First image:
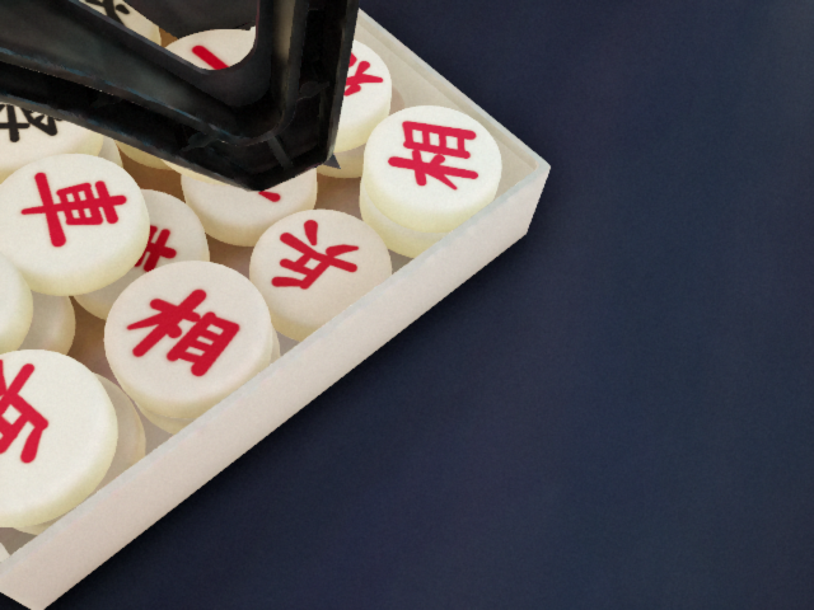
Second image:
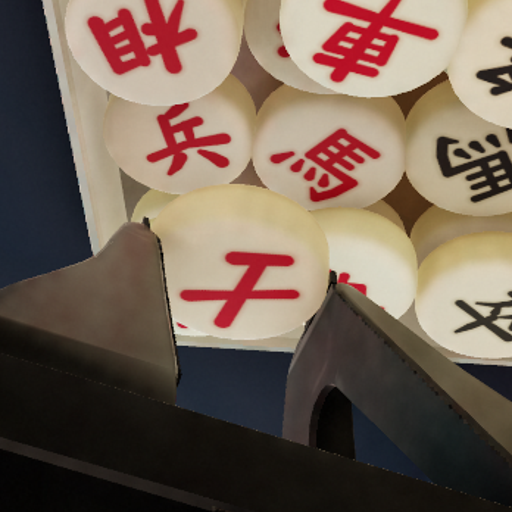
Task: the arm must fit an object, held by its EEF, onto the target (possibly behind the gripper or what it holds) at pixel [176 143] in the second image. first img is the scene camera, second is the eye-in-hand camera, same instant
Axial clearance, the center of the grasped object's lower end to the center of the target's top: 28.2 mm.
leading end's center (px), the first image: (233, 126)
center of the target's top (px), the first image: (321, 262)
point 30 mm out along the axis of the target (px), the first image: (321, 154)
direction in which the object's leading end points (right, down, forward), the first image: [-0.10, 0.53, 0.84]
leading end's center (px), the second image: (239, 241)
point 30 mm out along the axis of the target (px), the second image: (147, 273)
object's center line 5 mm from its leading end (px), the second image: (236, 266)
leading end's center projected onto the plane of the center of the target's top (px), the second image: (256, 118)
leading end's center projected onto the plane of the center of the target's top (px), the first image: (247, 231)
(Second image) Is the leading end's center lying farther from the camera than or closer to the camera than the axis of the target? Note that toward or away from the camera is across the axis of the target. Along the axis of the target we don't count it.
closer
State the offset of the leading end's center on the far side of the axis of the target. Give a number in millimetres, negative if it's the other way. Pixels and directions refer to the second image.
-9
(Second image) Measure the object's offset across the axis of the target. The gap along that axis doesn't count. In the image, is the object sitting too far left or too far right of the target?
Right
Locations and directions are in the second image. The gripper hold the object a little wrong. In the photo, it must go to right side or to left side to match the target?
Left side
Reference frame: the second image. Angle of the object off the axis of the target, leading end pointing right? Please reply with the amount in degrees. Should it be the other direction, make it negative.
-1
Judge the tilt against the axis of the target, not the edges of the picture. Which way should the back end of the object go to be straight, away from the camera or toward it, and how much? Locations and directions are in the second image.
Toward the camera, 2 degrees.
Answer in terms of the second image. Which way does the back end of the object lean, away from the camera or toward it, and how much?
Away from the camera, 2 degrees.
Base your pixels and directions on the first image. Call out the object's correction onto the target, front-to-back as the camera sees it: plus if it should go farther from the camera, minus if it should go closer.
-8 mm
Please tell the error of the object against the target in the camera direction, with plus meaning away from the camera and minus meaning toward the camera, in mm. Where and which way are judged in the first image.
+8 mm
